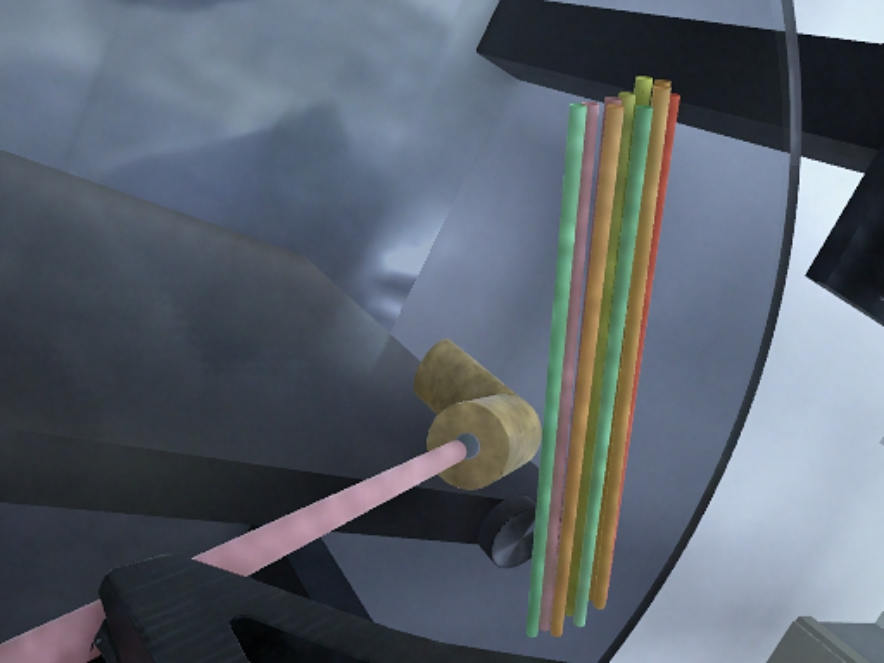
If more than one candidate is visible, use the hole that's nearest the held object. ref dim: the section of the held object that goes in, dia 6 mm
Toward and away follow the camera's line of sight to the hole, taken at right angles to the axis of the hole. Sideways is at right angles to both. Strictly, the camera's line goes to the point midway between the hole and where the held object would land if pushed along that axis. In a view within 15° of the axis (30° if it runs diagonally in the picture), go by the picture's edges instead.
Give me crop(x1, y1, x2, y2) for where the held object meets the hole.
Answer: crop(360, 350, 540, 530)
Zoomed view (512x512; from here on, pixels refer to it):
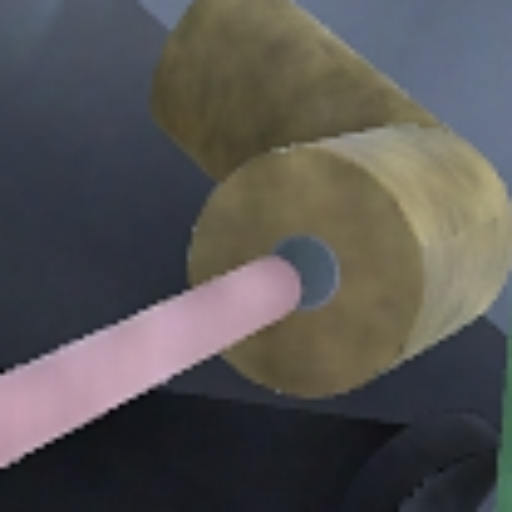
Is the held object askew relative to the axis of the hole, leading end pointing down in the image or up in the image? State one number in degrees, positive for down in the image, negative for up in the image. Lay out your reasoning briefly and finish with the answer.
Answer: Leading end at x=272, y=287
50 mm back along its center line: x=52, y=395
If it were straight, that would be at x=57, y=370
The difference has a component of 21.8 px down in the image
At about 13.38 px/mm, that's 21.8 / 13.38 = 1.6 mm
Its back end leans asin(1.6 / 50) = 2° that way, so its leading end points up in the image
Answer: -2
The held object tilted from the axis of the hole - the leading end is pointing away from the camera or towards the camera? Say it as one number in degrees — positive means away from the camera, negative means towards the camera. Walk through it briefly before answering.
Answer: If it were straight, the held object would be seen about 20° from end-on
It's seen about 22° from end-on
Its back end leans 22 - 20 = 2° away from the camera, so its leading end points towards the camera
Answer: -2
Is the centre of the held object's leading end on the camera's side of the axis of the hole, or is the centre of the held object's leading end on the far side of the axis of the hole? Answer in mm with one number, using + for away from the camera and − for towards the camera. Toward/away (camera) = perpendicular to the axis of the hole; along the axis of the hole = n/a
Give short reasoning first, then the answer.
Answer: Leading end at x=272, y=287, hole at x=302, y=272
Gap along the axis ≈ 0.6 mm
Pushed straight in, it lands at x=274, y=286
Its miss has a component of 31.3 px away from the camera
Scale that way ≈ 9.68 px/mm
Offset = 31.3 / 9.68 = 3.2 mm
Answer: 3.2
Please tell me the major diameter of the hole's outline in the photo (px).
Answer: 69
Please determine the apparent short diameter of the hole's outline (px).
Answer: 64
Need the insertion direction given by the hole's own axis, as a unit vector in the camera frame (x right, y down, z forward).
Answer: [0.34, 0.02, 0.94]
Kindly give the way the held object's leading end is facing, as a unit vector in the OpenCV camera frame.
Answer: [0.35, -0.02, 0.94]
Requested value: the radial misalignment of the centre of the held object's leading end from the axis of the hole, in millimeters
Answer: 3.2
